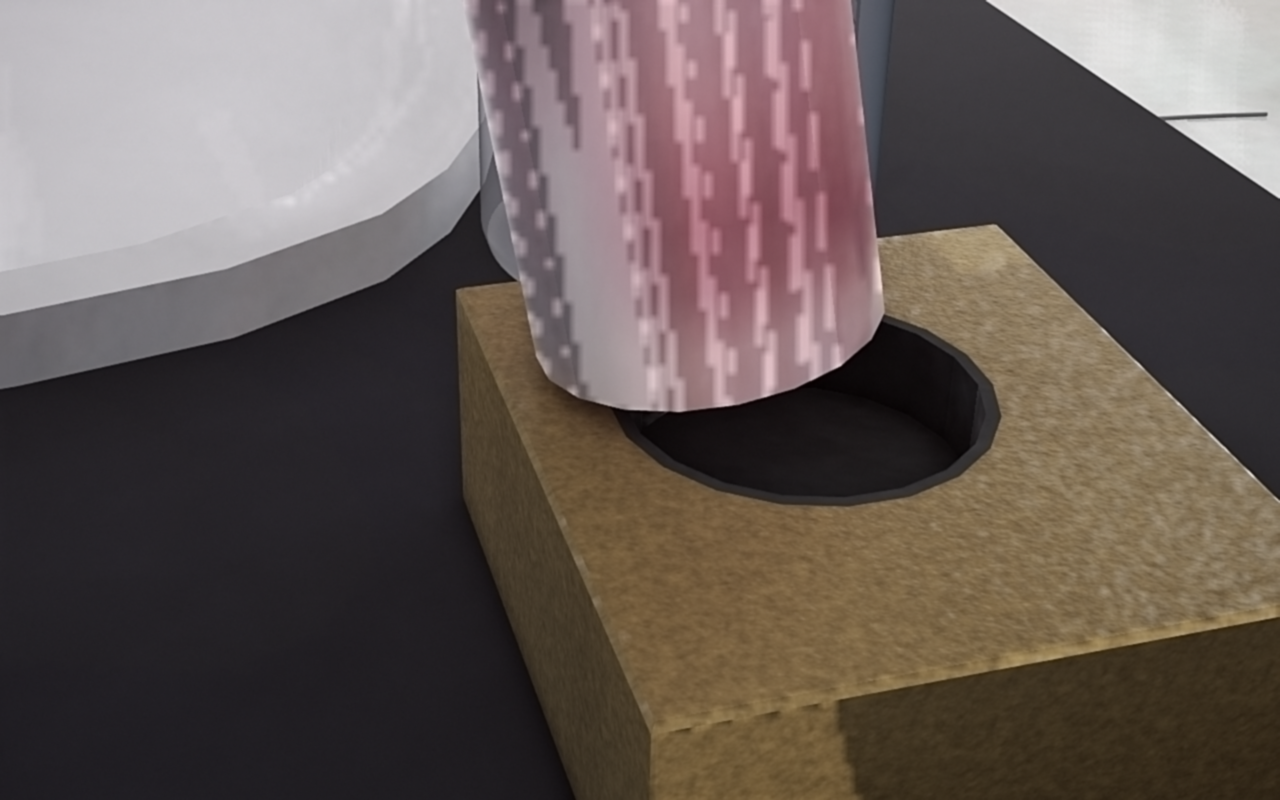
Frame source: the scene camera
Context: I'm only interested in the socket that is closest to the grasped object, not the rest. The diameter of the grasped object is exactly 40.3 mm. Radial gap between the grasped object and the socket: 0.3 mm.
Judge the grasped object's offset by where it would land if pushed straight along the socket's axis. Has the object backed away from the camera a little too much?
Yes
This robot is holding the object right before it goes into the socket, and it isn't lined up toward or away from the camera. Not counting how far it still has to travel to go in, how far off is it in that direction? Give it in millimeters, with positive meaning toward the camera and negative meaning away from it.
-6 mm
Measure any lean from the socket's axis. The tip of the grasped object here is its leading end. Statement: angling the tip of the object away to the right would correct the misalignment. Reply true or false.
false
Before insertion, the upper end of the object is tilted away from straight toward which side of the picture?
Left
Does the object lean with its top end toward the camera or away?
away
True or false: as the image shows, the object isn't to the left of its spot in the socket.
False
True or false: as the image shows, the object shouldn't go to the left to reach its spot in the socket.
True
